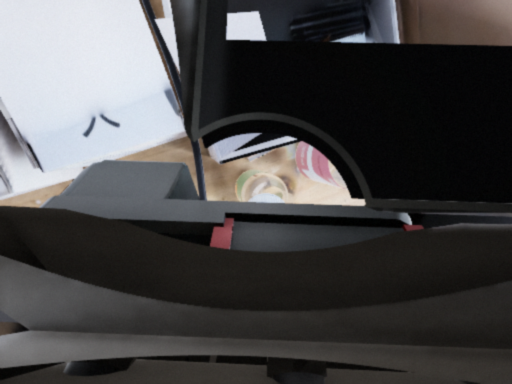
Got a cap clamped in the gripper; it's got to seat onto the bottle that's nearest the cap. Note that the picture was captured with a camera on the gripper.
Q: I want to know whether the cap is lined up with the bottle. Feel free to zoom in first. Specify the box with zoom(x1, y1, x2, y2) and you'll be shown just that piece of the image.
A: zoom(150, 140, 310, 300)
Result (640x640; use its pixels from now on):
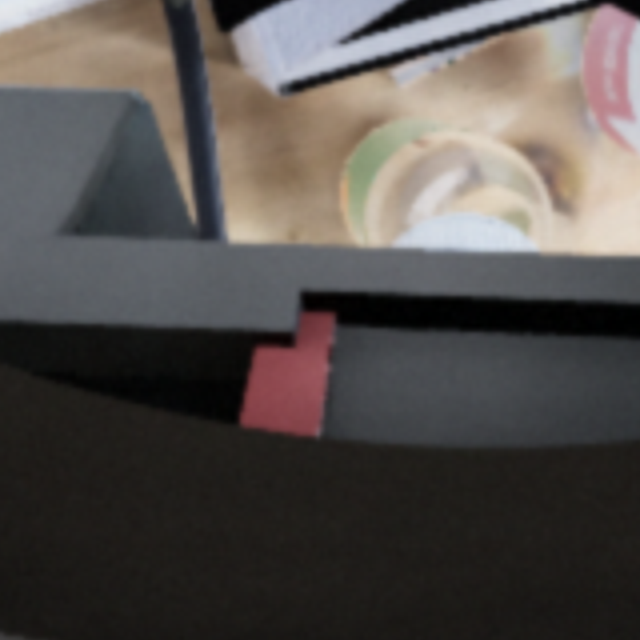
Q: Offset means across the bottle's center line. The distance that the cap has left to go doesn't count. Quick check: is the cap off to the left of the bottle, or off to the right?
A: It's off to the left.
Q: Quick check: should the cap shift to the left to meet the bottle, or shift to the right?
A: It should shift to the right.
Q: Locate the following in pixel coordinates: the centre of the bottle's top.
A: (522, 262)
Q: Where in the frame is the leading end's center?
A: (463, 304)
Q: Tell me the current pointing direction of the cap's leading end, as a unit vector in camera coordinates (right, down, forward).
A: [0.02, -0.21, 0.98]
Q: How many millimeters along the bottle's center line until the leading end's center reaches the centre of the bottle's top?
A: 30.0 mm
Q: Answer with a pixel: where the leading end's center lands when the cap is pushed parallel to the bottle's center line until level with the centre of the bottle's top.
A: (418, 263)
